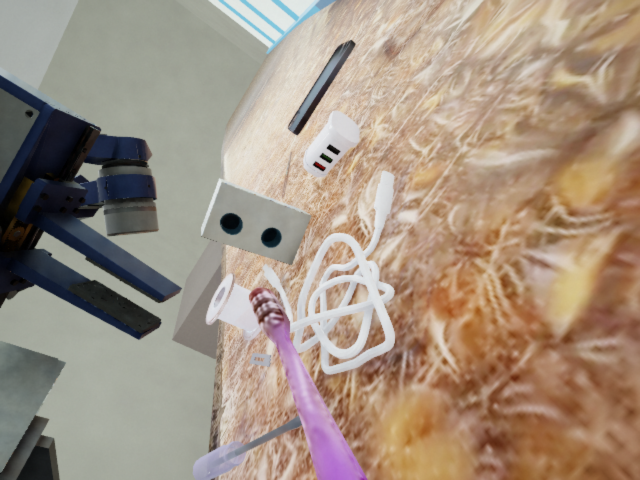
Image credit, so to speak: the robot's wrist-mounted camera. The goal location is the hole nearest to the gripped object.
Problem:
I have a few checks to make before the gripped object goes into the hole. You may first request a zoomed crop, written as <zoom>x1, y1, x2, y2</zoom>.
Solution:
<zoom>150, 190, 350, 390</zoom>
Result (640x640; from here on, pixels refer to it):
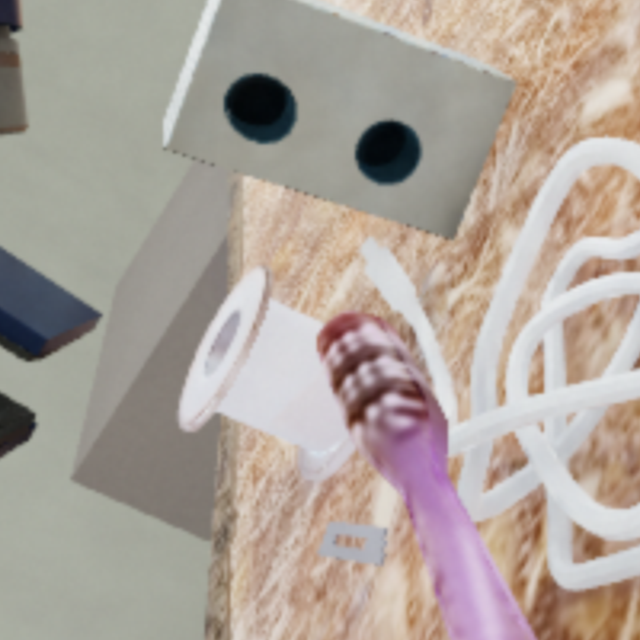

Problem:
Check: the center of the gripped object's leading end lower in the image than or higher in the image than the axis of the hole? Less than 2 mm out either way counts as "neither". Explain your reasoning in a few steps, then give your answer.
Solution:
Leading end at (352, 327), hole at (260, 109)
Gap along the axis ≈ 155.3 mm
Pushed straight in, it lands at (264, 122)
Its miss has a component of 12.9 px toward the bottom of the picture
Scale that way ≈ 3.51 px/mm
Offset = 12.9 / 3.51 = 3.7 mm
=> lower

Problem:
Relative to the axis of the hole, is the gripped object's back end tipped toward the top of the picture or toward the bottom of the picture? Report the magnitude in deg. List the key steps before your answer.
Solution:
Leading end at (352, 327)
50 mm back along its center line: (452, 553)
If it were straight, that would be at (418, 485)
The difference has a component of 80.6 px toward the bottom of the picture
At about 7.44 px/mm, that's 80.6 / 7.44 = 10.8 mm
Its back end leans asin(10.8 / 50) = 12° that way, so its leading end points toward the top of the picture
=> 12° down

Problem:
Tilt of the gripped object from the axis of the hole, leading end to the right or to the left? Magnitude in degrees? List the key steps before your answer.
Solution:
Leading end at (352, 327)
50 mm back along its center line: (452, 553)
If it were straight, that would be at (418, 485)
The difference has a component of 35.0 px to the right
At about 8.3 px/mm, that's 35.0 / 8.3 = 4.2 mm
Its back end leans asin(4.2 / 50) = 5° that way, so its leading end points to the left
=> 5° left
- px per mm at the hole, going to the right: 3.7
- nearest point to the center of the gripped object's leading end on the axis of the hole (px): (345, 306)
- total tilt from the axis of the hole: 13°
